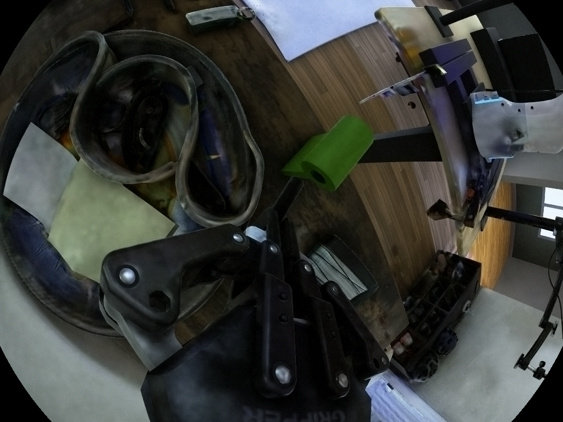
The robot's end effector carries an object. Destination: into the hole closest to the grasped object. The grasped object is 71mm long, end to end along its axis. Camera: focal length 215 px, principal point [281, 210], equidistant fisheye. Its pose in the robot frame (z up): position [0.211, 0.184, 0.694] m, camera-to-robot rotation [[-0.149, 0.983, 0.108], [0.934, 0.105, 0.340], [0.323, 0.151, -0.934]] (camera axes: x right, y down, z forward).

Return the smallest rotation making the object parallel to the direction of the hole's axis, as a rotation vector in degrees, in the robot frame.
[1, 1, -9]
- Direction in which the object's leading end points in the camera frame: [0.53, -0.85, 0.07]
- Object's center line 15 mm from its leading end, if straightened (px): [284, 195]
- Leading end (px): [298, 178]
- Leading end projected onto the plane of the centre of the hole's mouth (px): [308, 167]
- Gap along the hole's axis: 0.0112 m
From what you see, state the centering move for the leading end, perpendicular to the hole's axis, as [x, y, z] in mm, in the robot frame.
[5.3, 7.8, 0.2]
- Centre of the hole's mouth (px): [317, 176]
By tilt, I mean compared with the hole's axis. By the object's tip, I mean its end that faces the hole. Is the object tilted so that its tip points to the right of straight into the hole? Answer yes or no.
no
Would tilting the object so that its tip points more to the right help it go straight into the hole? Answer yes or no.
yes
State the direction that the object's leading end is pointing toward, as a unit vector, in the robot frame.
[-0.90, 0.43, -0.03]
